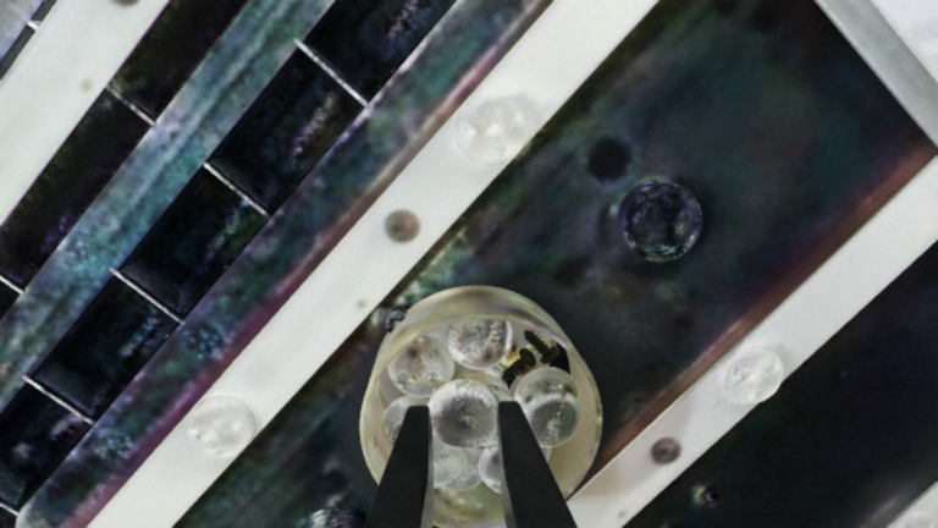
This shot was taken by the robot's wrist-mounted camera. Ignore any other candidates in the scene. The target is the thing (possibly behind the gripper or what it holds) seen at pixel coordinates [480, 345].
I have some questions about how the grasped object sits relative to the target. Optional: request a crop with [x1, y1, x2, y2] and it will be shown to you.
[360, 310, 550, 500]
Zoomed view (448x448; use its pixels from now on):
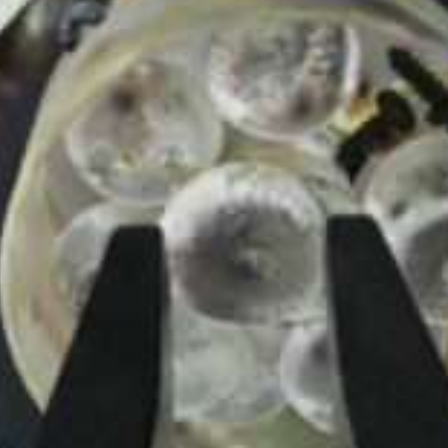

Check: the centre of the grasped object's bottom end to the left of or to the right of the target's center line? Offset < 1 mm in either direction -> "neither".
Left

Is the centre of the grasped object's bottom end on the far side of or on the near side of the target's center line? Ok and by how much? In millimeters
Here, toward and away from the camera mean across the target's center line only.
Far side, 6.3 mm

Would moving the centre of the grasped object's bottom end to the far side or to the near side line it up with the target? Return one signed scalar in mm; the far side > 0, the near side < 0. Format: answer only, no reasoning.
-6.3

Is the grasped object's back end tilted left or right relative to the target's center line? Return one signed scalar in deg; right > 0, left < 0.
0

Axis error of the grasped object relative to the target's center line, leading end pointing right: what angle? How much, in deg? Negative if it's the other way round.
0
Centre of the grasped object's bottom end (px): (245, 240)
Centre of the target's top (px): (285, 81)
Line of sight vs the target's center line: 24°
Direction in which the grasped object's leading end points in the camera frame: [-0.04, -0.28, 0.96]
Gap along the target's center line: 18.3 mm
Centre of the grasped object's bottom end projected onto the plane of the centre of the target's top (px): (236, 147)
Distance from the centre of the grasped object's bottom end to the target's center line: 8.4 mm
